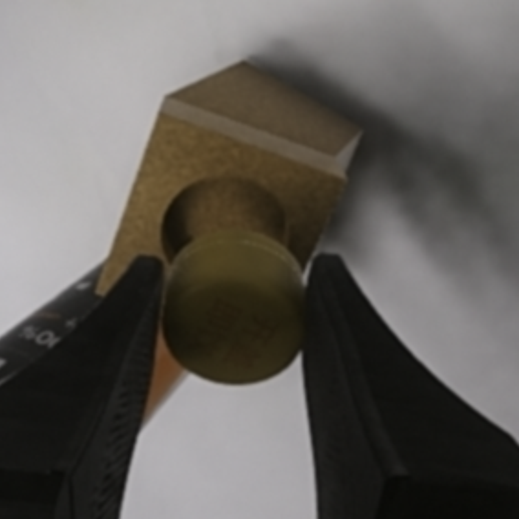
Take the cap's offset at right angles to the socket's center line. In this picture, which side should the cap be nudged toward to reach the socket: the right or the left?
It should be nudged toward the left.
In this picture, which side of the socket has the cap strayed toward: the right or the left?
It has strayed toward the right.
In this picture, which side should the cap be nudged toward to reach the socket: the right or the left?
It should be nudged toward the left.
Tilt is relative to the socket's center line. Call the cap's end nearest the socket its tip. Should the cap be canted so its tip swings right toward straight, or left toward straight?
Left
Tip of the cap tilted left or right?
Right
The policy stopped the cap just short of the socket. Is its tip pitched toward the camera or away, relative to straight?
Its tip is pitched toward the camera.
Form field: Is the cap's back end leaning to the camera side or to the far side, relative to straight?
The back end leans 9° to the far side.
